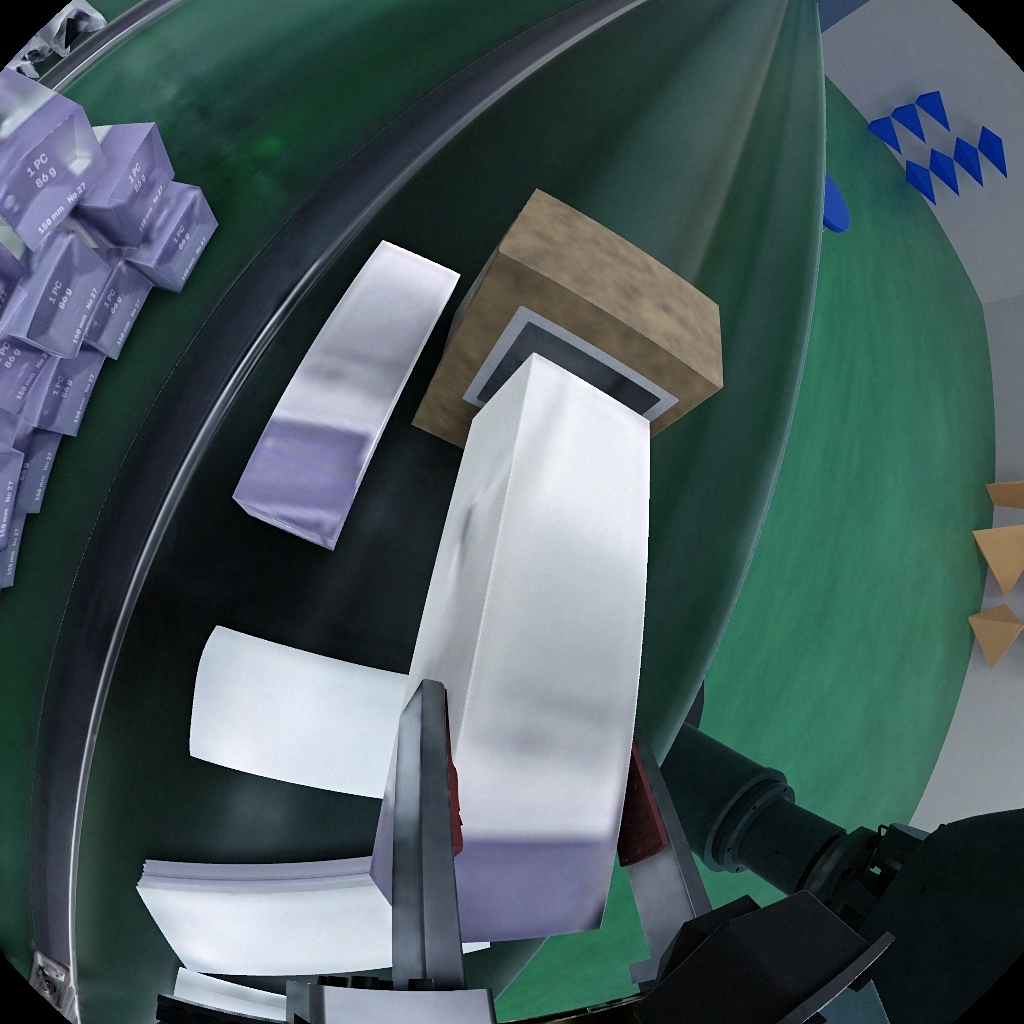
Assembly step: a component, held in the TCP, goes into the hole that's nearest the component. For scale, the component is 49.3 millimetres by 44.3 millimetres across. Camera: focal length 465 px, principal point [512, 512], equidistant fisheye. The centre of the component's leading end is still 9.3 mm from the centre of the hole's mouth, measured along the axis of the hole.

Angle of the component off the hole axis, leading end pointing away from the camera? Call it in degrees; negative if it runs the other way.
1.3
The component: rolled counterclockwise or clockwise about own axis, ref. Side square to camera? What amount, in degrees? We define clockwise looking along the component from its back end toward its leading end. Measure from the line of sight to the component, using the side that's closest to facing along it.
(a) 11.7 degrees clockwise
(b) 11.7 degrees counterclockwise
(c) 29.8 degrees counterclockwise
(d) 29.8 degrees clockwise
d
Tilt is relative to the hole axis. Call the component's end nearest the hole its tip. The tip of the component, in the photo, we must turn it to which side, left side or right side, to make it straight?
right
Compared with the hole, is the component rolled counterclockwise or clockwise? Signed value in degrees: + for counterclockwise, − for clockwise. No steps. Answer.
-5.5
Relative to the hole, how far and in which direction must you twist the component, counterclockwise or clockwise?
Twist it 5.5° counterclockwise.
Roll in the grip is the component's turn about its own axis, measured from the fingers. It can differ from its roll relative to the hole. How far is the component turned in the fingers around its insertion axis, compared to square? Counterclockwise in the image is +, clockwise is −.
-2.6°
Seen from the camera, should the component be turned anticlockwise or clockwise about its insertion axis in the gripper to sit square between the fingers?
Anticlockwise
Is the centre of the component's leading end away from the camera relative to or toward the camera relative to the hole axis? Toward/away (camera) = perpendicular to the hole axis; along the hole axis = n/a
Away
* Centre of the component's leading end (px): [558, 419]
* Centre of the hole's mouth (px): [563, 397]
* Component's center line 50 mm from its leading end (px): [540, 544]
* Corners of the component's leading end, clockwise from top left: [533, 351], [650, 421], [576, 470], [471, 420]
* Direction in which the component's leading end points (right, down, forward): [0.16, -0.87, 0.47]
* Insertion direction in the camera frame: [0.26, -0.86, 0.44]
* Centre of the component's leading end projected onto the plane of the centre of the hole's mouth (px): [563, 401]
